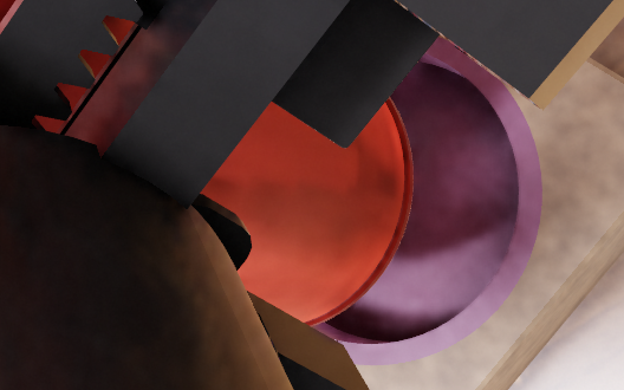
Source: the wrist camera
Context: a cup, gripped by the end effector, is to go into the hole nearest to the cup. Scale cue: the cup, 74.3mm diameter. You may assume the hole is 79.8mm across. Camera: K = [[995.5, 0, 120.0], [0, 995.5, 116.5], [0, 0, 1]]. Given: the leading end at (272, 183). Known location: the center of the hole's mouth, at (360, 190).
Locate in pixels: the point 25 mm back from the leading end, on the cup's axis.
(221, 168)

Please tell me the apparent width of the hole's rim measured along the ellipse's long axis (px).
300

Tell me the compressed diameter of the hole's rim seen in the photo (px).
291

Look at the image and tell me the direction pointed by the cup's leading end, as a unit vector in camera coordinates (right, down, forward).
[0.59, 0.19, 0.78]

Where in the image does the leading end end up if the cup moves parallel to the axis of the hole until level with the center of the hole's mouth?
(308, 192)

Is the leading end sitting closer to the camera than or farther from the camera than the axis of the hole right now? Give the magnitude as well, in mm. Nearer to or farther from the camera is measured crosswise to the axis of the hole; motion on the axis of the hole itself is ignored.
14.3 mm farther

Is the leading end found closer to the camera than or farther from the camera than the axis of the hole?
Farther

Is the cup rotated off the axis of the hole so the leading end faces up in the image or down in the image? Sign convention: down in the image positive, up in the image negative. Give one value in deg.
+1

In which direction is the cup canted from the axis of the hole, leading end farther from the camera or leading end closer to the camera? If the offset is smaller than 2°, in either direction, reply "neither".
Closer

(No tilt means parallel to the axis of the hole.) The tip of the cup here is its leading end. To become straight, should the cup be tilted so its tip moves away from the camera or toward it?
It should be tilted so its tip moves away from the camera.

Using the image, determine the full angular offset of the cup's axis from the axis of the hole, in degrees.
5
